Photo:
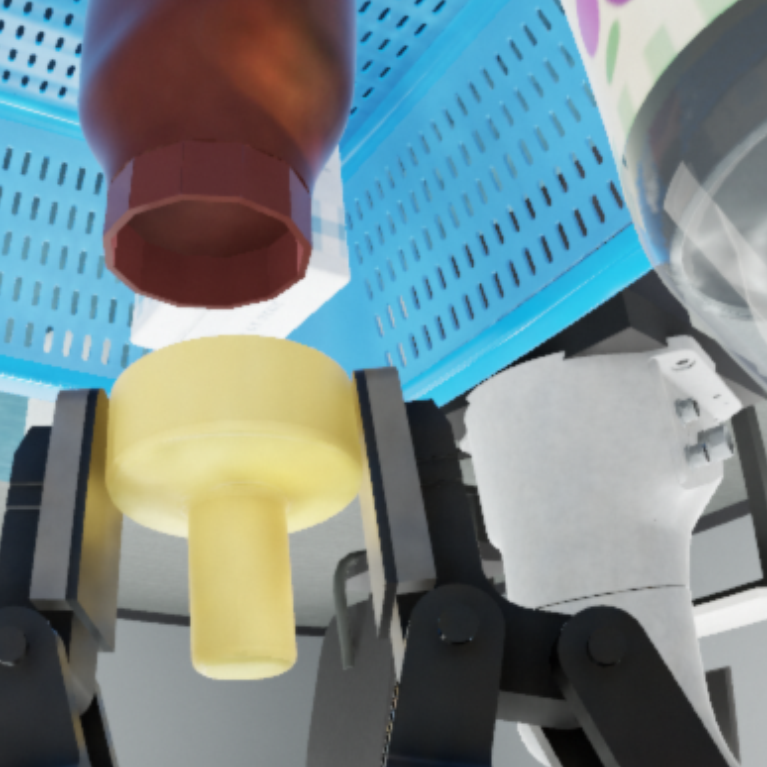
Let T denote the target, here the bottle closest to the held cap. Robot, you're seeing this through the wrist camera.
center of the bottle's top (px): [206, 257]
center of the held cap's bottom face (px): [231, 404]
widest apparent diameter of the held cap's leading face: 244 px
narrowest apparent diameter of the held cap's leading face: 128 px
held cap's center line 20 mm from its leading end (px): [236, 515]
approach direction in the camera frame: [0.00, -0.83, 0.55]
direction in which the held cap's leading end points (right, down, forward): [-0.05, -0.74, 0.67]
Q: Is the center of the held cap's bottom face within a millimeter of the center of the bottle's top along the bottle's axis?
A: no
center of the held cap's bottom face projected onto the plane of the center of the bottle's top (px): [233, 300]
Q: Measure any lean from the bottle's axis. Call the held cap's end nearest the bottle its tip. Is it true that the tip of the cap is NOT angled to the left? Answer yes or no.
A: no
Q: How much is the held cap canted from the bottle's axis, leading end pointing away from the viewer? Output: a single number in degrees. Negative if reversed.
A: +8
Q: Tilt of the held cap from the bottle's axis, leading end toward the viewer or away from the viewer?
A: away
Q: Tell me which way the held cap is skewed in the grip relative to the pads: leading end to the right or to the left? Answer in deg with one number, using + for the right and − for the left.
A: -1
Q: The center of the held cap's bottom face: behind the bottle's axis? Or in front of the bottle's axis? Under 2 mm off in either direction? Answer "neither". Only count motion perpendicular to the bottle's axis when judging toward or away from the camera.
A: behind
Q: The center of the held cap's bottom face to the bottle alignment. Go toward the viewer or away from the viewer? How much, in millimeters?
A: 13.5 mm toward
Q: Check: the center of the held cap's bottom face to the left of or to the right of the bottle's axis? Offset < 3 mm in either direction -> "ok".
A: right
